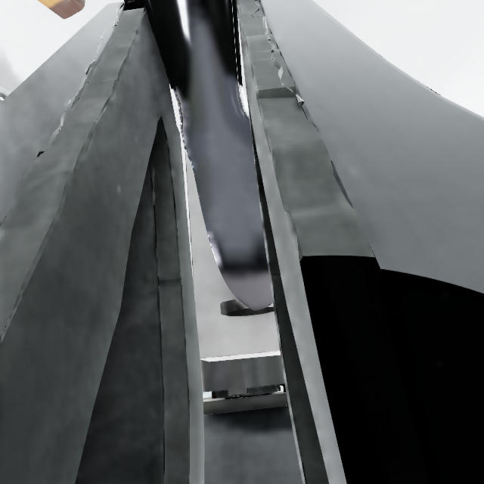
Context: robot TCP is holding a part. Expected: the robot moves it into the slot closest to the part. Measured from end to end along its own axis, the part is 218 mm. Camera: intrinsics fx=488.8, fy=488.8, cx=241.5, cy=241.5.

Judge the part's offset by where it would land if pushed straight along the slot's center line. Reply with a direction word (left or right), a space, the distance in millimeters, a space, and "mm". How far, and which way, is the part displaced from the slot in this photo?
right 2.5 mm
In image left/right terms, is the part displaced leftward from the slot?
No
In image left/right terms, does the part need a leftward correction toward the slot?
Yes
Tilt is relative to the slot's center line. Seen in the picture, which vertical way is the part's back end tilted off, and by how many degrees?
Up, 8°
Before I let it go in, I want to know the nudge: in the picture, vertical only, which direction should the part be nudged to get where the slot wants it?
Up
